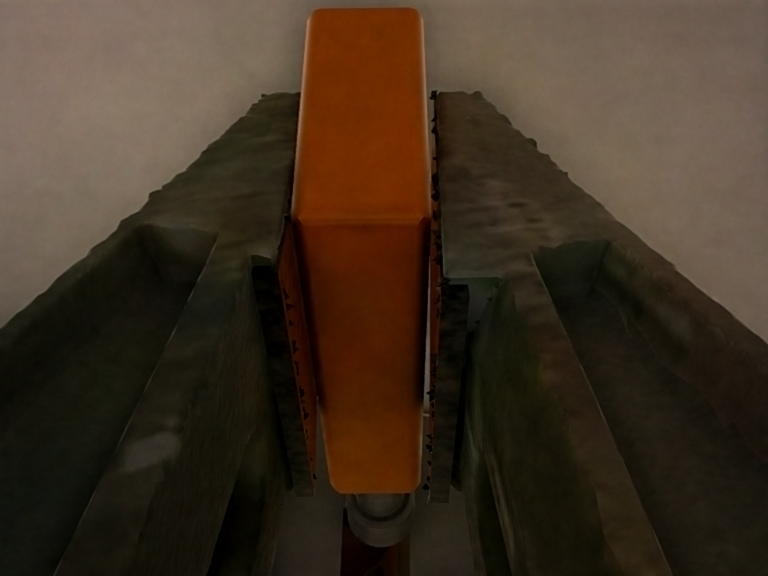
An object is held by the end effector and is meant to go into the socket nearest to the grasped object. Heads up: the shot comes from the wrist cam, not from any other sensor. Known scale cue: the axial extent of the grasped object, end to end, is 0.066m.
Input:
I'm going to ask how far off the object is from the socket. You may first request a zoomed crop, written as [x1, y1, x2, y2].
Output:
[240, 236, 580, 576]
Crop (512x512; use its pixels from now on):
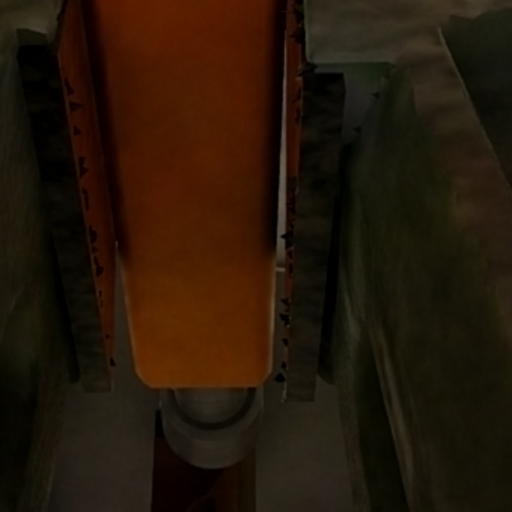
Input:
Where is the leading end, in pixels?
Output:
(212, 423)
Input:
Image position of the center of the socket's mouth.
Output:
(204, 465)
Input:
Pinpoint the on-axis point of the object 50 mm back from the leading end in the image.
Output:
(195, 34)
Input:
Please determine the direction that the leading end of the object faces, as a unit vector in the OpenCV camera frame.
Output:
[0.01, 0.60, 0.80]
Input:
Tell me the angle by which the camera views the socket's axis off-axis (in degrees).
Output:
26.4°
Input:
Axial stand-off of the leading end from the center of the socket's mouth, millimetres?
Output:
12.8 mm
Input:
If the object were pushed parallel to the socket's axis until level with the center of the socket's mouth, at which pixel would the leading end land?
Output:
(176, 482)
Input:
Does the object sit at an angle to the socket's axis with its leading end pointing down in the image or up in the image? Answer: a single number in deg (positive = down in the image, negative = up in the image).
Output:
-1.8
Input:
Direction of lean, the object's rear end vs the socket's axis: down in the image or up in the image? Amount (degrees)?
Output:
down, 1.8°
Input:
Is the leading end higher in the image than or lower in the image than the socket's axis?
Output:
lower
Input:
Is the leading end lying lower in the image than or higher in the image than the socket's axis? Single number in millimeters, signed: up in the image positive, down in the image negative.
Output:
-1.9
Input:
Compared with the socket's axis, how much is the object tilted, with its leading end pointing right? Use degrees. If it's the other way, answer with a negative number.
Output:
15.5
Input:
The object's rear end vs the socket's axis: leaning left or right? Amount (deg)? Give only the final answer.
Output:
left, 15.5°
